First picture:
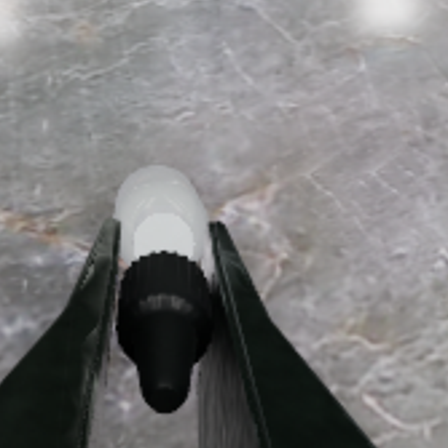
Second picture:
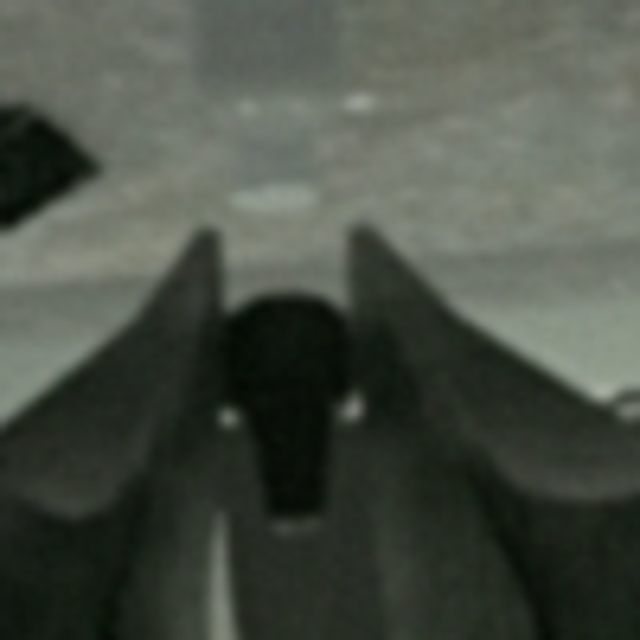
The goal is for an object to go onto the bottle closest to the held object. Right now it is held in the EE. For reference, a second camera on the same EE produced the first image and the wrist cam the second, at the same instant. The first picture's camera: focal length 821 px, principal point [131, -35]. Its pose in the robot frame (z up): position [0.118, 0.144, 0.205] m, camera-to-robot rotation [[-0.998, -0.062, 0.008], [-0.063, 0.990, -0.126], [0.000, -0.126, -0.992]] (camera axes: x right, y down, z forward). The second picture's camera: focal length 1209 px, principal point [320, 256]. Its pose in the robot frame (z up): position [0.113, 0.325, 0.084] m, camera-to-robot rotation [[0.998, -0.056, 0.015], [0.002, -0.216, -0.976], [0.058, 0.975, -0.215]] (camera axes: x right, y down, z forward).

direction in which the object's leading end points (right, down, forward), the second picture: [-0.07, -0.84, 0.54]
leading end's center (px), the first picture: [164, 290]
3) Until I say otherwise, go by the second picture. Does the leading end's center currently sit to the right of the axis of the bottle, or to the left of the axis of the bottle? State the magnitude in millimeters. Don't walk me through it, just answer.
0.2 mm right
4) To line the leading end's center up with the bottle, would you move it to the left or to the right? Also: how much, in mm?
0.2 mm left
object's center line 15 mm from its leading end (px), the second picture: [291, 436]
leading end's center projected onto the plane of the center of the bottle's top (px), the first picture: [160, 266]
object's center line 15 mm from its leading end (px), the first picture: [164, 349]
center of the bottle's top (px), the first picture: [163, 244]
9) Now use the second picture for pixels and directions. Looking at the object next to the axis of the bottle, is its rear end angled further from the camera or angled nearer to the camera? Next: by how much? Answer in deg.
19.9° nearer
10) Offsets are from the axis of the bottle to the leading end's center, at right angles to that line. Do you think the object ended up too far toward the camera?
Yes
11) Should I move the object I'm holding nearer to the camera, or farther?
I should move it farther.
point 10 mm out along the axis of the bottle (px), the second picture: [280, 277]
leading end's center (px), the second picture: [284, 322]
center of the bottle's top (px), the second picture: [276, 200]
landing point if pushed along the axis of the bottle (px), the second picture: [277, 191]
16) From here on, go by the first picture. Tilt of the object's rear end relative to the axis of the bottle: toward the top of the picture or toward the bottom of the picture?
down
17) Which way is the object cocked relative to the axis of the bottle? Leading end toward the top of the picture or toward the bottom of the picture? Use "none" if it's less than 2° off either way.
up
